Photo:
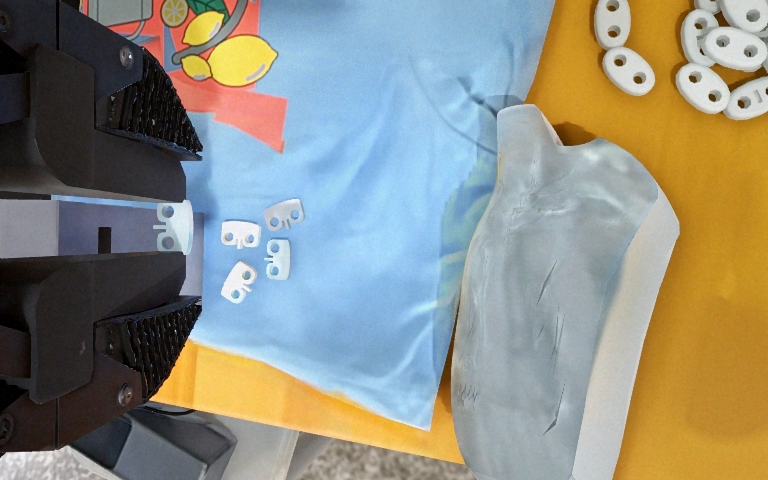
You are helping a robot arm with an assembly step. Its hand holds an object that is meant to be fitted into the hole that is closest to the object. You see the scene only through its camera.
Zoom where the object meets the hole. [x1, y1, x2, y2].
[30, 120, 250, 340]
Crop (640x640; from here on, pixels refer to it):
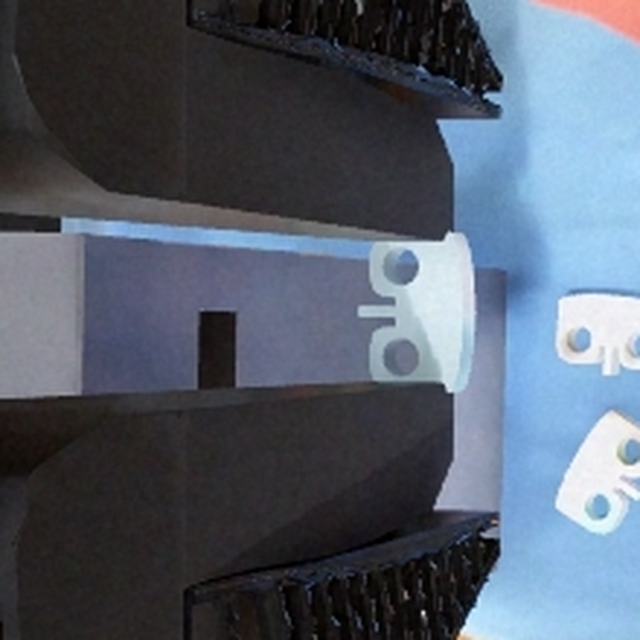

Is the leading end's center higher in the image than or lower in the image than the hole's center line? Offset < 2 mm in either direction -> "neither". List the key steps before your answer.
Leading end at (365, 311), hole at (216, 399)
Gap along the axis ≈ 24.9 mm
Pushed straight in, it lands at (175, 307)
Its miss has a component of 91.5 px toward the top of the picture
Scale that way ≈ 8.42 px/mm
Offset = 91.5 / 8.42 = 10.9 mm
Answer: higher

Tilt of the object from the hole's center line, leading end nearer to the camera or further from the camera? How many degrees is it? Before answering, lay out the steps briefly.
Leading end at (365, 311)
10 mm back along its center line: (449, 312)
If it were straight, that would be at (444, 312)
The difference has a component of 5.4 px further from the camera
At about 4.86 px/mm, that's 5.4 / 4.86 = 1.1 mm
Its rear end leans asin(1.1 / 10) = 6° that way, so its leading end points nearer to the camera
Answer: 6° nearer

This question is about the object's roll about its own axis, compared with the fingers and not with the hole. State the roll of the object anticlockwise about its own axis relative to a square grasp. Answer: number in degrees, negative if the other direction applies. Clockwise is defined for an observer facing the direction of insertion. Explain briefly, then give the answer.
Across its leading end, its midline runs from (365, 371) to (365, 250)
Square in the fingers, that would run from (365, 371) to (365, 250)
So it's rolled about 0°
Answer: 0

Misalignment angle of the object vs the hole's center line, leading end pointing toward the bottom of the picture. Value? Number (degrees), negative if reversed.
+1

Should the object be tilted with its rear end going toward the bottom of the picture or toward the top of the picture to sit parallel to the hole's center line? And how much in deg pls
1° down

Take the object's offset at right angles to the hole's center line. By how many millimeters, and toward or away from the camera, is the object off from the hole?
7.7 mm toward the camera.
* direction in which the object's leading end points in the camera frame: [-0.99, -0.01, 0.11]
